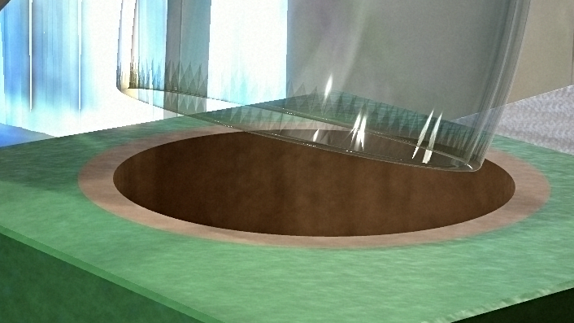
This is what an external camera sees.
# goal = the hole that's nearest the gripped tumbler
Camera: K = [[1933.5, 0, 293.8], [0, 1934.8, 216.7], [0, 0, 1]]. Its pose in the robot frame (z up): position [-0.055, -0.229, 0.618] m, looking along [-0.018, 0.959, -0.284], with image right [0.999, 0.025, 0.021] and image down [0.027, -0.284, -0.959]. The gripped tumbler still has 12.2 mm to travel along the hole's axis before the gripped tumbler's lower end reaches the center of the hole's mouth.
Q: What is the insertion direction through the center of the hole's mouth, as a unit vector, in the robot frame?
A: [0.00, 0.00, -1.00]
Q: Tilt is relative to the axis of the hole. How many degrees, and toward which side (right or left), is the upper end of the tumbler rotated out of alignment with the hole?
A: 11° to the right
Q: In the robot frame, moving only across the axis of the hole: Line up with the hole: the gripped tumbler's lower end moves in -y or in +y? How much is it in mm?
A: +y, 15.3 mm
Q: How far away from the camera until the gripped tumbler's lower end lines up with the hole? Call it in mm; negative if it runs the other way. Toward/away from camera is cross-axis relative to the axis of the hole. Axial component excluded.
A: +15.3
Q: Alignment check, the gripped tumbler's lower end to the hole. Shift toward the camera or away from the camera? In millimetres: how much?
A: away, 15.3 mm
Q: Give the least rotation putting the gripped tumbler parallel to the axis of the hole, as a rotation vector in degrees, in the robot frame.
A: [18, -11, 0]
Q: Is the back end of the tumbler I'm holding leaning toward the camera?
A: No.
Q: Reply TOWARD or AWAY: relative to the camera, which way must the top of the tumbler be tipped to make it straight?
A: TOWARD
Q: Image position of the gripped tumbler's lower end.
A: [297, 131]
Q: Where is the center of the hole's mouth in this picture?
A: [314, 177]
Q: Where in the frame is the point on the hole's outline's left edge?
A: [113, 173]
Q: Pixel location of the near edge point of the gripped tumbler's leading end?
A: [309, 119]
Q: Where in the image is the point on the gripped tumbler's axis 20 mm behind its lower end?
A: [323, 16]
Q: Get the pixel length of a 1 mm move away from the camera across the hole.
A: 1.5
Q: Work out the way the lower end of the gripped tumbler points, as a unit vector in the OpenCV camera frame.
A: [-0.22, 0.98, -0.03]
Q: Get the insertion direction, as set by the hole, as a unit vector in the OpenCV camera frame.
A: [-0.02, 0.96, 0.28]
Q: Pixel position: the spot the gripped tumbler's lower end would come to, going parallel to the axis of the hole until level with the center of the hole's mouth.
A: [295, 200]
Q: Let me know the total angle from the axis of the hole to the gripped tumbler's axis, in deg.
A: 21°
